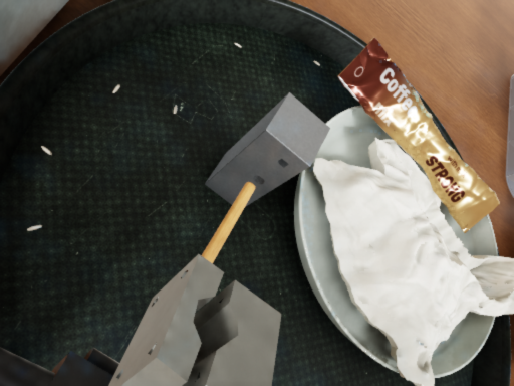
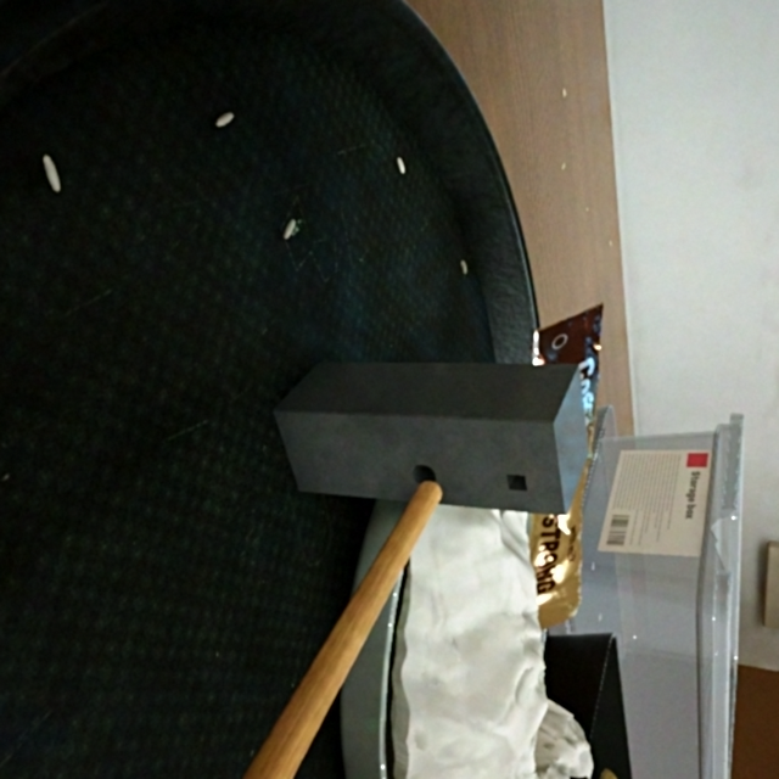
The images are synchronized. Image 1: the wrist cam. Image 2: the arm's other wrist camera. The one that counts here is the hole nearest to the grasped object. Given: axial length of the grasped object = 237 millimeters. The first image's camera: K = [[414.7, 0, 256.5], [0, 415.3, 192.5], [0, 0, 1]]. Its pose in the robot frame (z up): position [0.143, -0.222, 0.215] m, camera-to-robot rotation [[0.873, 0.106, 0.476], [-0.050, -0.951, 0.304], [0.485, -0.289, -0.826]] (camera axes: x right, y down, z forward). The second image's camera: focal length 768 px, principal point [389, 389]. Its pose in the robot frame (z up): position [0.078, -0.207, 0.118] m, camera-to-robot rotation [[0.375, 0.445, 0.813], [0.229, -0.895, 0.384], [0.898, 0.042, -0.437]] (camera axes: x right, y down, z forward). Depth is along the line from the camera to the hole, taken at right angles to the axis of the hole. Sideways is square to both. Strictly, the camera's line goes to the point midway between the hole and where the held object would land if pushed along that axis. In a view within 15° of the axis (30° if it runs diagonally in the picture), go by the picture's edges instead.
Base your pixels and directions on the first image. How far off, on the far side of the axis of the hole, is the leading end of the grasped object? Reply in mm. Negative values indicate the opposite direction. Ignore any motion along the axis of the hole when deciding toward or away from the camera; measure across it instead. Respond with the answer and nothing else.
-7.1

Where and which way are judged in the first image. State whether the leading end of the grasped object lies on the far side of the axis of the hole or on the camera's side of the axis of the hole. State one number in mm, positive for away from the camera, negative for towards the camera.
-7.1
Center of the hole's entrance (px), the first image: [258, 179]
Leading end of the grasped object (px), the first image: [251, 184]
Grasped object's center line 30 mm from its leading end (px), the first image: [221, 234]
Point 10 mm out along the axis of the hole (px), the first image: [250, 194]
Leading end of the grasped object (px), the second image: [432, 488]
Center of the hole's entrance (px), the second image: [423, 475]
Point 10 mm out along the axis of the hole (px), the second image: [408, 500]
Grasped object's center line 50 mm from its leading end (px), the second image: [335, 659]
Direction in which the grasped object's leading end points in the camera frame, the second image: [0.39, -0.51, 0.76]
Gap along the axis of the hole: 9.1 mm
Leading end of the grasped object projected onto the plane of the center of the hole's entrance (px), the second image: [445, 465]
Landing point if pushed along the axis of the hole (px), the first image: [259, 171]

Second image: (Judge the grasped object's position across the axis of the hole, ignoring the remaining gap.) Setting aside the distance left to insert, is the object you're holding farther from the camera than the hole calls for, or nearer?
Nearer

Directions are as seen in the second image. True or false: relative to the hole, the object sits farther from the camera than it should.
False
